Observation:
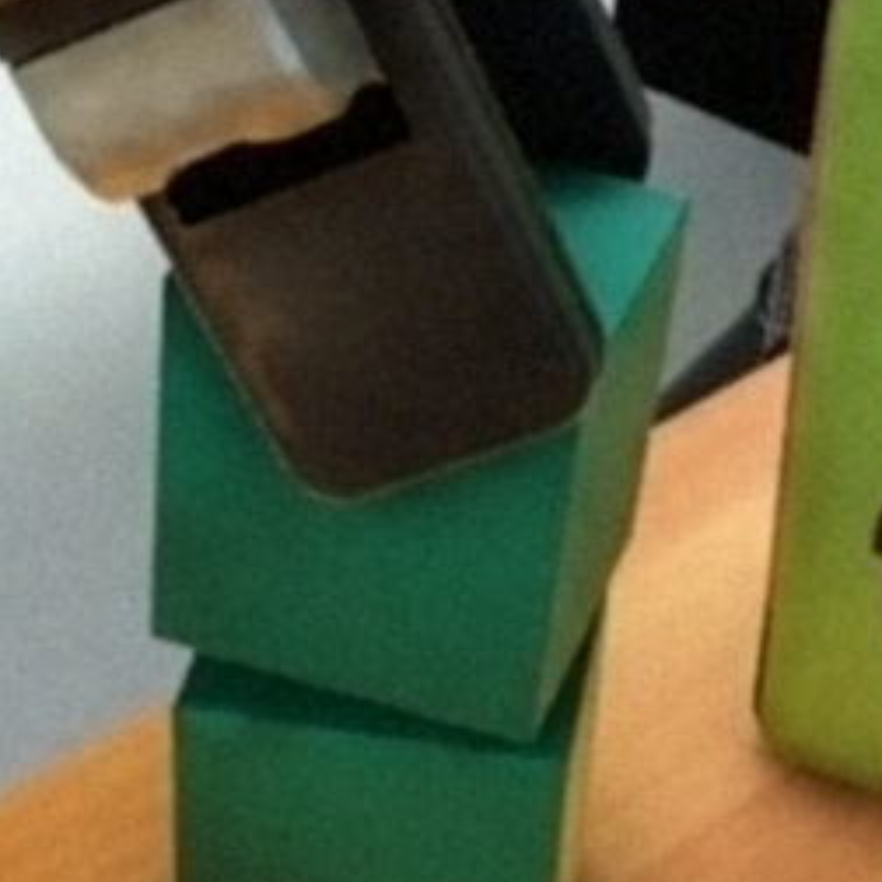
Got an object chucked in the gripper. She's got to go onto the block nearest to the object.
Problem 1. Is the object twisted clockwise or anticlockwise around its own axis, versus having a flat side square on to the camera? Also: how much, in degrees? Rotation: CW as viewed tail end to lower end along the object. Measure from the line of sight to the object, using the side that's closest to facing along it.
clockwise, 15 degrees
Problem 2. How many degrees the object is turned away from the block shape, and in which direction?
8° clockwise
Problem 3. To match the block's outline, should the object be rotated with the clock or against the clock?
against
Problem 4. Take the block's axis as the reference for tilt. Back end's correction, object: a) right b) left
b
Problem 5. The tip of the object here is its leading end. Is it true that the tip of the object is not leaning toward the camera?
Yes
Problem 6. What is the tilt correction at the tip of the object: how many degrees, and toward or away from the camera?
2° toward the camera
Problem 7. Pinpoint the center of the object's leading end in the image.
[401, 585]
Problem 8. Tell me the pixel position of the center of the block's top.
[403, 624]
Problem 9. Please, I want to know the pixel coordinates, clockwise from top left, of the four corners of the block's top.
[252, 499], [616, 548], [571, 765], [167, 708]
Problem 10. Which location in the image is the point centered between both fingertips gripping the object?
[481, 324]
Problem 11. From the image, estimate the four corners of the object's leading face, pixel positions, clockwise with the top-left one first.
[287, 441], [634, 536], [529, 748], [146, 639]
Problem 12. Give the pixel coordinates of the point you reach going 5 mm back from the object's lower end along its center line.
[407, 530]
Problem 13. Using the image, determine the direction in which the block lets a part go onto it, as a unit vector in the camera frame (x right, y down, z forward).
[-0.08, 0.76, 0.65]
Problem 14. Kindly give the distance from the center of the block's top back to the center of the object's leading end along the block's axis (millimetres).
3.2 mm
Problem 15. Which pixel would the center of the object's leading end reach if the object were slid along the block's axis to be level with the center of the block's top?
[399, 621]
